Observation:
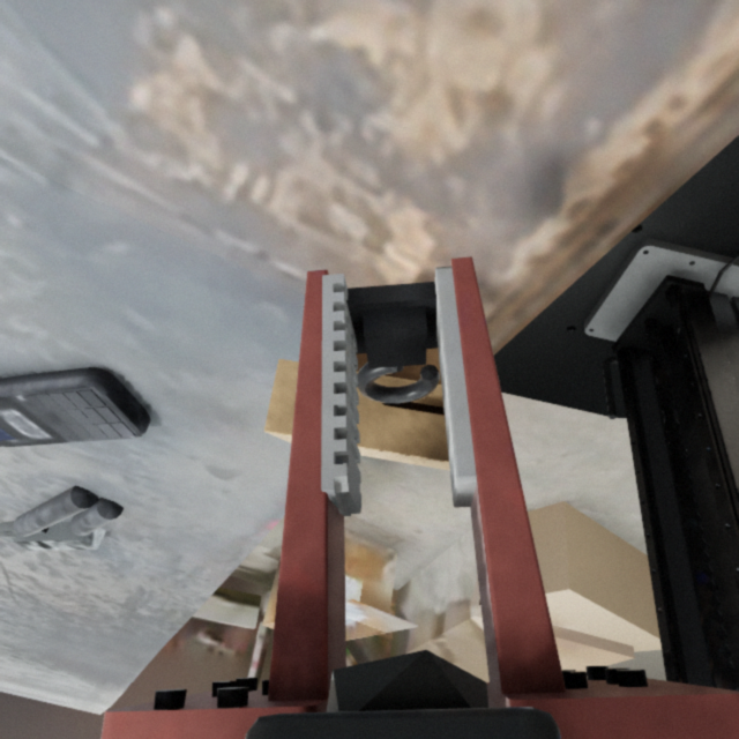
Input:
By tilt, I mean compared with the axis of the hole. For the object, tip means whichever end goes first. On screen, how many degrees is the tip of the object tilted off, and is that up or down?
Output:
18.0°, down

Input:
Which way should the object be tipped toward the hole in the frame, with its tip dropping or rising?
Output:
rising

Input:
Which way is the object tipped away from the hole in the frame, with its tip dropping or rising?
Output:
dropping

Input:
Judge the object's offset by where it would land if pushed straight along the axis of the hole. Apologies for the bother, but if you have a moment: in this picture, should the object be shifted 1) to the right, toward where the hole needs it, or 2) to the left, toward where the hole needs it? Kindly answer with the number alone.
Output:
1

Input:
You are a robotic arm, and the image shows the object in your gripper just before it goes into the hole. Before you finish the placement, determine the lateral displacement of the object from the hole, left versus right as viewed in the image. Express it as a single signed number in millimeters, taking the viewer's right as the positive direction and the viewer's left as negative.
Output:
-5 mm

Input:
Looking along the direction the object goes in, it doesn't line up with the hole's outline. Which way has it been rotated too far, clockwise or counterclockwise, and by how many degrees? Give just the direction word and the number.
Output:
counterclockwise 13.1

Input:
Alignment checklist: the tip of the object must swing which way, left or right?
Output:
left
